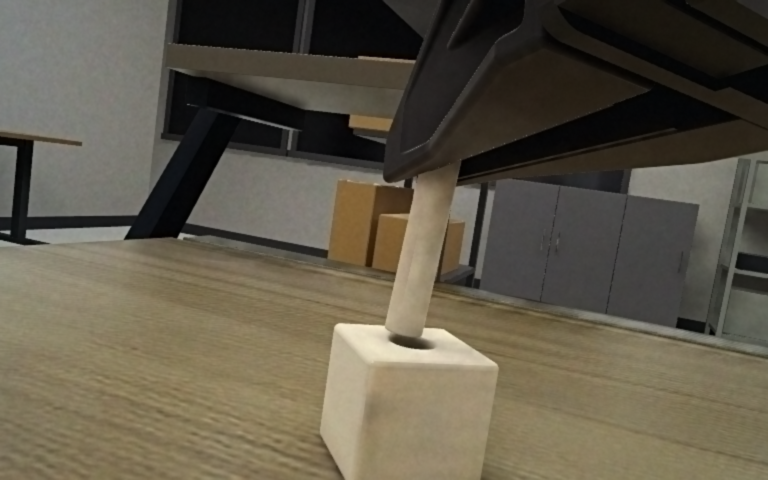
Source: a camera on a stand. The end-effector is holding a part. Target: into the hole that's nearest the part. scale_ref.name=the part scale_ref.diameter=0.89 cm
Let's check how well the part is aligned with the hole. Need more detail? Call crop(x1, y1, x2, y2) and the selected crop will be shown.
crop(310, 240, 520, 450)
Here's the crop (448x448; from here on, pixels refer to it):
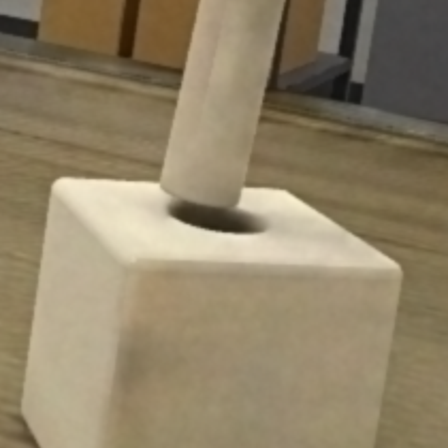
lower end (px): (198, 195)
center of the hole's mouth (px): (219, 216)
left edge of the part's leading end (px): (158, 186)
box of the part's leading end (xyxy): [159, 183, 238, 208]
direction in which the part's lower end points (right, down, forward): [-0.21, 0.97, 0.08]
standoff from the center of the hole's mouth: 1.5 mm
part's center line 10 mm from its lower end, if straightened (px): (212, 106)
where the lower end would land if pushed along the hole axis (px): (196, 209)
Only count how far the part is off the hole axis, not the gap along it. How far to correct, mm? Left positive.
-2.5 mm
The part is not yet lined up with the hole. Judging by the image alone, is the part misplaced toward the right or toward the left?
Toward the left
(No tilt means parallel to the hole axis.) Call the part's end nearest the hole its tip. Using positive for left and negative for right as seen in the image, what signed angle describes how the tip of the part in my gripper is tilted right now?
4°
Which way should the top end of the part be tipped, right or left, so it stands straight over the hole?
It should be tipped left.
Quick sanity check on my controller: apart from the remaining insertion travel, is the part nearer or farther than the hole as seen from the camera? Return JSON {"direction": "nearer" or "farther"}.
{"direction": "farther"}
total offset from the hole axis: 2.9 mm
